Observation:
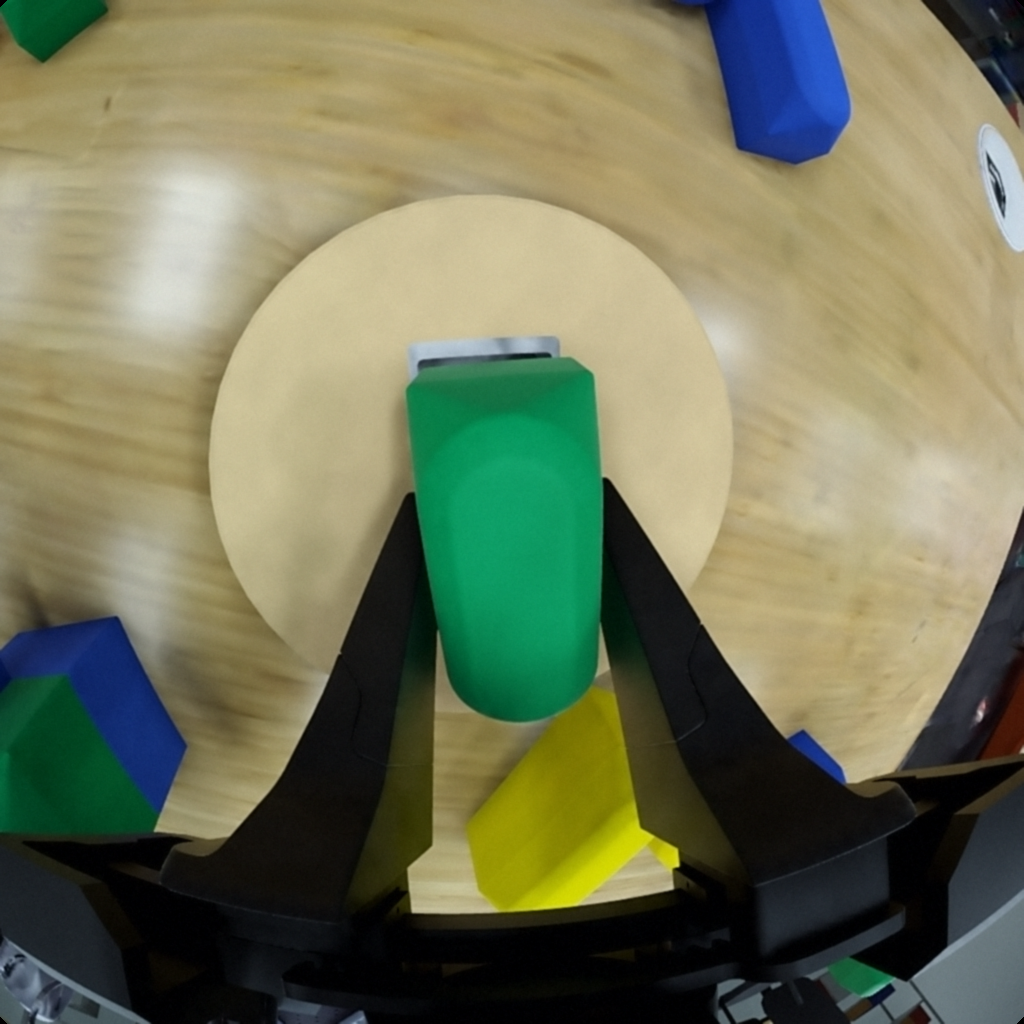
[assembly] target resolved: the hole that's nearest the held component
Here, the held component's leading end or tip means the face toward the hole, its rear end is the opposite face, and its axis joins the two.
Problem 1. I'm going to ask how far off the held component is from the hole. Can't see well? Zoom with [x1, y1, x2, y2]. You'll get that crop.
[250, 250, 700, 700]
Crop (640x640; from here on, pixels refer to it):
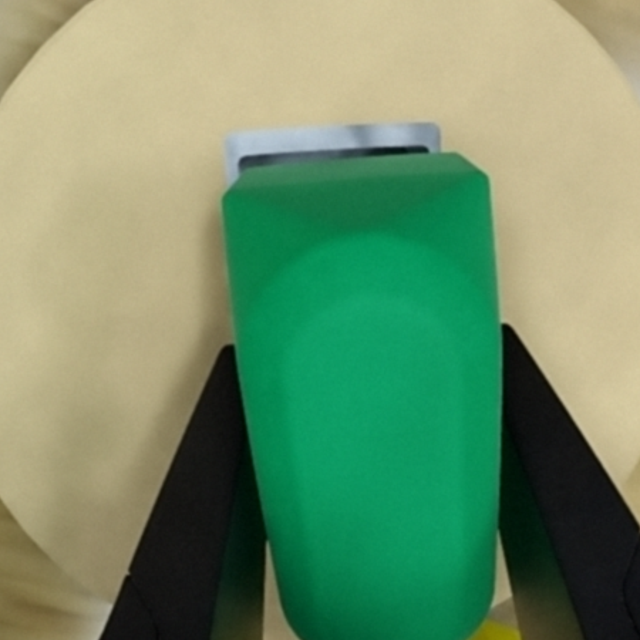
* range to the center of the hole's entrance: 12.6 cm
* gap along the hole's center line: 17.6 mm
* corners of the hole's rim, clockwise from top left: [237, 155], [429, 145], [437, 485], [270, 508]
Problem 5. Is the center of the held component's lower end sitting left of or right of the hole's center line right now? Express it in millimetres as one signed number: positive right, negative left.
0.4
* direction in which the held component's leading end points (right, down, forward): [-0.05, -0.42, 0.91]
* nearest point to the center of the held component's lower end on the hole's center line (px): [365, 362]
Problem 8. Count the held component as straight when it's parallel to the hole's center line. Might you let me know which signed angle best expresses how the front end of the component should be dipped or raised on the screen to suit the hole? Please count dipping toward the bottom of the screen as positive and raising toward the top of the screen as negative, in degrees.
+7°
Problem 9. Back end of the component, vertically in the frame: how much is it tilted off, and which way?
7°, down
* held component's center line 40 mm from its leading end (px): [383, 519]
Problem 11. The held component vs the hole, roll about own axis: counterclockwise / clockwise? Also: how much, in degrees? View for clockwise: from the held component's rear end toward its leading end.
counterclockwise, 2 deg
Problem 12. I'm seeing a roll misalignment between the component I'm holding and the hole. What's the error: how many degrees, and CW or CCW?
2° CCW
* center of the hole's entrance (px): [345, 334]
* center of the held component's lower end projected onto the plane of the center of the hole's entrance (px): [347, 336]
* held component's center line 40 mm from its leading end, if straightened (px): [446, 476]
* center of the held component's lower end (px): [367, 364]
